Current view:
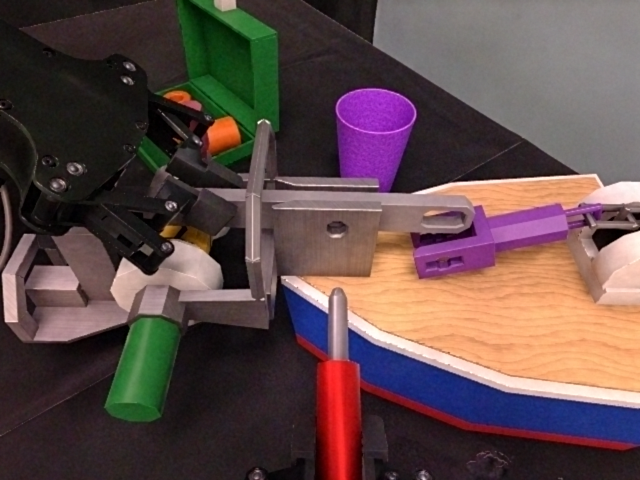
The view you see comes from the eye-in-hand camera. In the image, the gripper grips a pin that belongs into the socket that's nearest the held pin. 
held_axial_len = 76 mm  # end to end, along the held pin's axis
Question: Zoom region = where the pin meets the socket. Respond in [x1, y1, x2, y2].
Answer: [240, 200, 420, 380]
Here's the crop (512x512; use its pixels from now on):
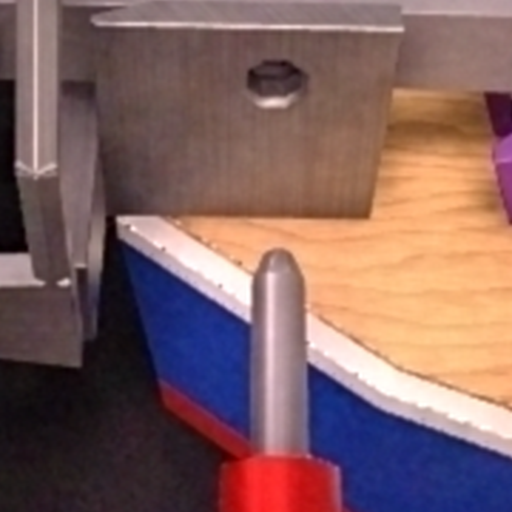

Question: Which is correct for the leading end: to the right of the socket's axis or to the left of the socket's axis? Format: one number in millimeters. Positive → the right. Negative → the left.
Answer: -0.1

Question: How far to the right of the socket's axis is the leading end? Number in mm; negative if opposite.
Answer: -0.1

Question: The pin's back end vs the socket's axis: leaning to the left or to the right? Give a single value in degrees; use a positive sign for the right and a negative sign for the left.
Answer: -0.8

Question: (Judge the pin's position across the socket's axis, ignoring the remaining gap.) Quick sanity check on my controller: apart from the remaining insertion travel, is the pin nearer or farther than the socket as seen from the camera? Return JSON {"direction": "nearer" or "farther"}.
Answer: {"direction": "farther"}

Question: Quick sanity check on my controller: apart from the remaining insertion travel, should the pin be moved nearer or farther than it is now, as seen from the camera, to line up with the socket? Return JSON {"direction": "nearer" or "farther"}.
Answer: {"direction": "nearer"}

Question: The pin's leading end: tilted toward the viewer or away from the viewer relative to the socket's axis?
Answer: Toward

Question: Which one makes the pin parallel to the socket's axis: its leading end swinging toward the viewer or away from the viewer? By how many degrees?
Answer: Away, 9.0 degrees
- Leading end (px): (278, 253)
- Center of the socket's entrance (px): (275, 83)
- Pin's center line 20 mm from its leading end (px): (278, 379)
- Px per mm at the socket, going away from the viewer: 4.0
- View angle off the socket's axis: 47.6 degrees
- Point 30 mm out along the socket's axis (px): (277, 230)

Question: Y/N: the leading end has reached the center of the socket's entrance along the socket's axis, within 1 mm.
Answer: No
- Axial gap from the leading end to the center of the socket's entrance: 32.1 mm
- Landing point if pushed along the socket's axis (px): (274, 95)
